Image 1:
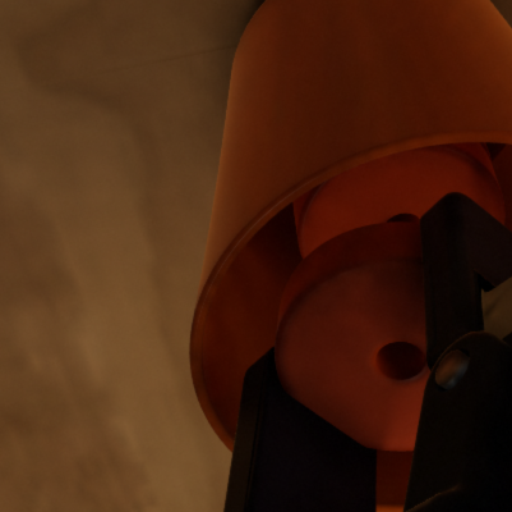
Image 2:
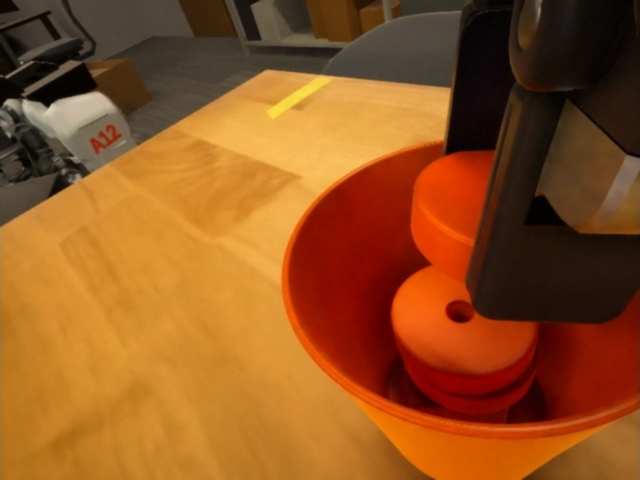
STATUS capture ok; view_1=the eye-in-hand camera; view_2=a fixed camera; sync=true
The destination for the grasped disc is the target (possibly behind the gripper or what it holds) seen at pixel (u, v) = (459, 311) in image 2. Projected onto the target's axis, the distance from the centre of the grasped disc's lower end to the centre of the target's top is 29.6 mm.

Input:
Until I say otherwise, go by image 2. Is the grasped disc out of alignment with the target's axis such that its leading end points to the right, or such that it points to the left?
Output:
left

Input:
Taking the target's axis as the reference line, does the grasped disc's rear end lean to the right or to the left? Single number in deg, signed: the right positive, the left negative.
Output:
8

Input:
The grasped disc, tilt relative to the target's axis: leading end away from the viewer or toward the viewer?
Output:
toward

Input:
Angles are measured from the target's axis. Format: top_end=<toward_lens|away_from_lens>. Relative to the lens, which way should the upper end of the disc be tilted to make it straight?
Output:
top_end=toward_lens
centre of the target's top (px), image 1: (403, 230)
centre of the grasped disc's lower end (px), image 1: (400, 318)
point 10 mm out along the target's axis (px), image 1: (412, 266)
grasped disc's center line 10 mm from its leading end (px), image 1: (400, 361)
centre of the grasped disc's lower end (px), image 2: (501, 231)
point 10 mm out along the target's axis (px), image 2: (459, 288)
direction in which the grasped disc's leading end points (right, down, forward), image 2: [0.09, 0.75, 0.65]
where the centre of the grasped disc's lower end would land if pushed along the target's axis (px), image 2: (493, 312)
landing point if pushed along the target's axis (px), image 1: (373, 203)

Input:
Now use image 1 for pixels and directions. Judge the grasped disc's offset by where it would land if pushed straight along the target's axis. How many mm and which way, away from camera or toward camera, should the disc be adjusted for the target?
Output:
7.2 mm away from the camera.

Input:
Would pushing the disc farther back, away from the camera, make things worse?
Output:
No

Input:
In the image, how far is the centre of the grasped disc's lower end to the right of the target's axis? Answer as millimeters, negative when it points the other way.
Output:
-3.9

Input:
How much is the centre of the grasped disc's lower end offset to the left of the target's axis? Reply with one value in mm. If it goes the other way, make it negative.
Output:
3.9
